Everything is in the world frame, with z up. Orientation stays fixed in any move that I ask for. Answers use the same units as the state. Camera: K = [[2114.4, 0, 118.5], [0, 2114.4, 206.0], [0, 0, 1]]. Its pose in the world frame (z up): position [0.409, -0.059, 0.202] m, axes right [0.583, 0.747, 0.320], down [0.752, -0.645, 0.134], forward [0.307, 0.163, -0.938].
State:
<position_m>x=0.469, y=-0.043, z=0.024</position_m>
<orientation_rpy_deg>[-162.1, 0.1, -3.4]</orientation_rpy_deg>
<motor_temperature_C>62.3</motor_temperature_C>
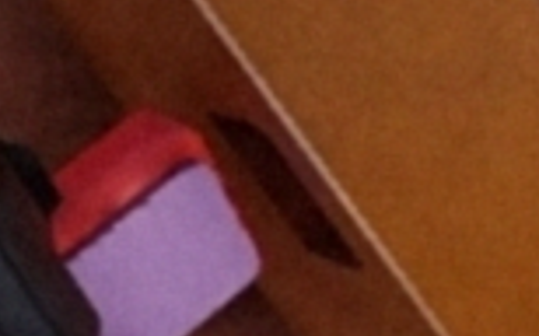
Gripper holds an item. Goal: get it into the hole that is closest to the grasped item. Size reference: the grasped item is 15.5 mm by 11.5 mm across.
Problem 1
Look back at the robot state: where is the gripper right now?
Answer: x=0.469, y=-0.043, z=0.024
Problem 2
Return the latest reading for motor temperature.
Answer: 62.3 C
